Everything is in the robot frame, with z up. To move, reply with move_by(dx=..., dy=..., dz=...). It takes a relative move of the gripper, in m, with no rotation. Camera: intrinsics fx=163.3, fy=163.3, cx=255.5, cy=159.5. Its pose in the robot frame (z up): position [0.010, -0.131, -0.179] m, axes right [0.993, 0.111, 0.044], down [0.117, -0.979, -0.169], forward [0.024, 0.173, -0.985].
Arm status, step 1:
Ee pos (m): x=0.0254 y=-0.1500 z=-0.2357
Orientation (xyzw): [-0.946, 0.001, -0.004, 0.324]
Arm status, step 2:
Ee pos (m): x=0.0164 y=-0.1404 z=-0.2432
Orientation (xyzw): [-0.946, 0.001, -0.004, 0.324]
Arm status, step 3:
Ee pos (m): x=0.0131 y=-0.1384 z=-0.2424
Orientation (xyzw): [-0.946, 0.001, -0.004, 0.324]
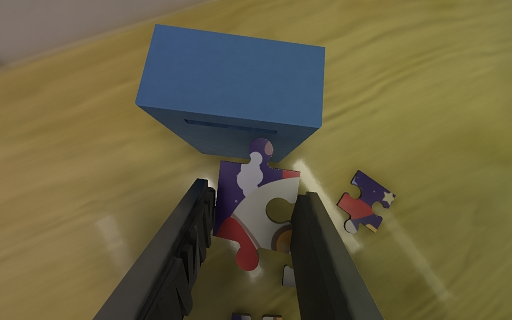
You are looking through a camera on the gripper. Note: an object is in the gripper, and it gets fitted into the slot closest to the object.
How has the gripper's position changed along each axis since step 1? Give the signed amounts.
x=-0.0123 y=0.0116 z=-0.0067
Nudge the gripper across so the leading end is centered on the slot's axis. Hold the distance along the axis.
move_by(dx=-0.0113, dy=0.0000, dz=0.0038)
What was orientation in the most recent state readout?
[-0.946, 0.001, -0.004, 0.324]
